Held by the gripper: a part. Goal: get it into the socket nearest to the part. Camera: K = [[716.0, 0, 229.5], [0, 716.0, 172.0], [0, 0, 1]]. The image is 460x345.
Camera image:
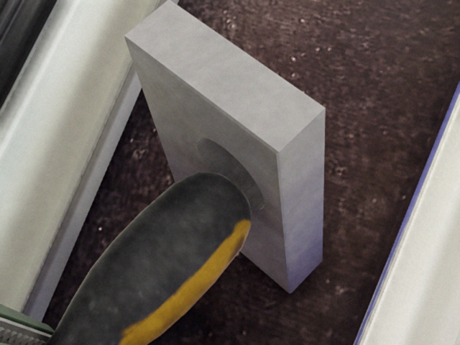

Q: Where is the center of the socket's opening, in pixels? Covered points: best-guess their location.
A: (230, 174)
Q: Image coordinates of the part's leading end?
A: (235, 187)
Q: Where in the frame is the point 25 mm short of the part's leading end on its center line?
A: (183, 242)
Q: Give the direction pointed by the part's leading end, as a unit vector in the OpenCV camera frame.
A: [0.66, -0.69, 0.28]
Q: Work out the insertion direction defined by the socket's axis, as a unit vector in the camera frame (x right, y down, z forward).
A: [0.70, -0.66, 0.29]
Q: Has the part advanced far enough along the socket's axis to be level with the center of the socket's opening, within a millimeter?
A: yes
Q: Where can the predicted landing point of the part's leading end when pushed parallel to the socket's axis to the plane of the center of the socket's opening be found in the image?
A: (236, 185)
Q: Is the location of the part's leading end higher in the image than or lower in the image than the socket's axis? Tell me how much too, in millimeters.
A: lower, 4 mm
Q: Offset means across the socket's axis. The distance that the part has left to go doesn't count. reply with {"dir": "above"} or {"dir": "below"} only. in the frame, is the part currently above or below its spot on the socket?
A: {"dir": "below"}
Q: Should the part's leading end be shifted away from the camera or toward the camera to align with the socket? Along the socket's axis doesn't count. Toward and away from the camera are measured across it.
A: toward
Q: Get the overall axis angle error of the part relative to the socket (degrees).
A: 3 degrees
